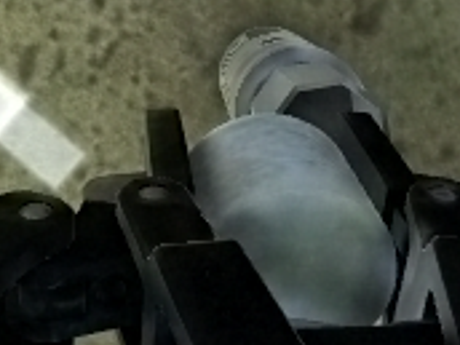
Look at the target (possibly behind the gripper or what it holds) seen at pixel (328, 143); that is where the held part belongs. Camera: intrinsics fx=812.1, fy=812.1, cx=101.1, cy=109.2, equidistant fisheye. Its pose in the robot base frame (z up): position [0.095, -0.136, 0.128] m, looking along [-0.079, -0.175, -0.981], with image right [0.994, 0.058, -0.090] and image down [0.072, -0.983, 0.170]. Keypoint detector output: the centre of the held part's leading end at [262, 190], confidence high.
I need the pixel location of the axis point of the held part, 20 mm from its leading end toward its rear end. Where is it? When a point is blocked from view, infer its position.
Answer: [279, 237]

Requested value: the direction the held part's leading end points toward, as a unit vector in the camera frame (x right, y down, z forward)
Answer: [0.03, -0.33, 0.94]

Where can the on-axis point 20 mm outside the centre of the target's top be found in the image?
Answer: [347, 165]

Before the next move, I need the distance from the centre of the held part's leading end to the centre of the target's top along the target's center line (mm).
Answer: 16

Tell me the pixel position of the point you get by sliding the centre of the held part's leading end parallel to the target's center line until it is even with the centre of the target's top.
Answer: [255, 171]

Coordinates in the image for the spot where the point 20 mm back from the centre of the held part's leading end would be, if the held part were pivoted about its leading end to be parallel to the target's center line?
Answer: [273, 220]

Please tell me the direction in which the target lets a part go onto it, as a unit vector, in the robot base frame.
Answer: [0.00, 0.00, -1.00]

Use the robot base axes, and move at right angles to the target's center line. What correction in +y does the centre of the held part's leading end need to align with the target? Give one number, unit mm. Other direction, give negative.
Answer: 7

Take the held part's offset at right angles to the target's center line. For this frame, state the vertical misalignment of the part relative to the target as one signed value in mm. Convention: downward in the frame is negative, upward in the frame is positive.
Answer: -6 mm

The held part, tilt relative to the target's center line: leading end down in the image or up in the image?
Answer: up

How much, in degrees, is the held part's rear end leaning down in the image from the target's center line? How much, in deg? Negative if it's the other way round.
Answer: 10
